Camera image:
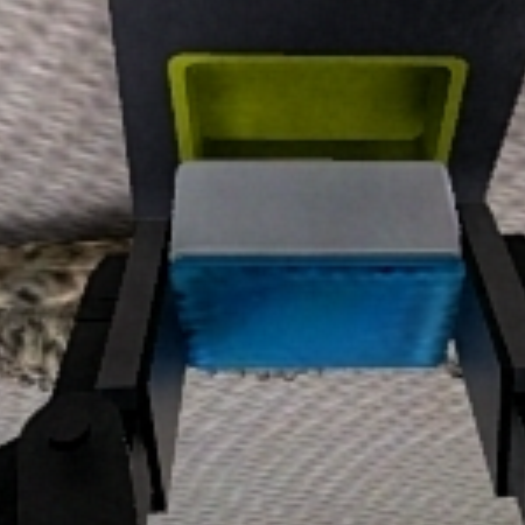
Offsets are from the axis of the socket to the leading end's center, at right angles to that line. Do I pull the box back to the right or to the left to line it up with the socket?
right
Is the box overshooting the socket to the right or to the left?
left
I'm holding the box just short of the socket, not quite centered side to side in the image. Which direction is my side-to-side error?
Leftward.
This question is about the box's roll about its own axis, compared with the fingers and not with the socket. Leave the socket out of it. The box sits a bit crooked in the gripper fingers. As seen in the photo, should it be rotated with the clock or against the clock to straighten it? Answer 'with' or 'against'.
against
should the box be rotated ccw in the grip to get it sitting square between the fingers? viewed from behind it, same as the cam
yes
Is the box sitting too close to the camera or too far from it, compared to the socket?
Too far
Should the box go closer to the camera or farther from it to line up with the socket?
Closer
